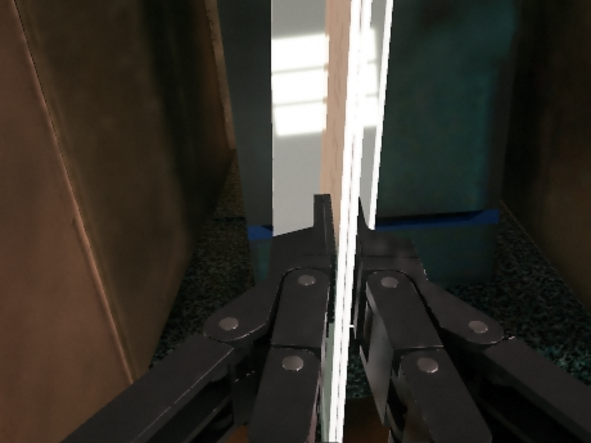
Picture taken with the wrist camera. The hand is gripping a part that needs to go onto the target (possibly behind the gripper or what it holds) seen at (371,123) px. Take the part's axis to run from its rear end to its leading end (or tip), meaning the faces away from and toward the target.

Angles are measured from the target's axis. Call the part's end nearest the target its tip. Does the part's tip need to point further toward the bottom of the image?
No

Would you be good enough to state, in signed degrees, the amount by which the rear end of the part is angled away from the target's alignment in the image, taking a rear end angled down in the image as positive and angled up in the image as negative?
-2°

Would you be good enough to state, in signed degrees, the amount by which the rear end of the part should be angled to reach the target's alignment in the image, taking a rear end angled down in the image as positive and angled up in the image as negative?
+2°

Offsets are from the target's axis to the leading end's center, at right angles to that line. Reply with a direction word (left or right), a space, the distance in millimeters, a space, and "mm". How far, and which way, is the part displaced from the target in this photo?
left 27.7 mm

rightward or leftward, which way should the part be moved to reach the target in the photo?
rightward

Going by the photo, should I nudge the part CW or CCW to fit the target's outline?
Nudge it 5° CCW.

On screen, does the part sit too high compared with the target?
Yes

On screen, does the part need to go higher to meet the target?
No
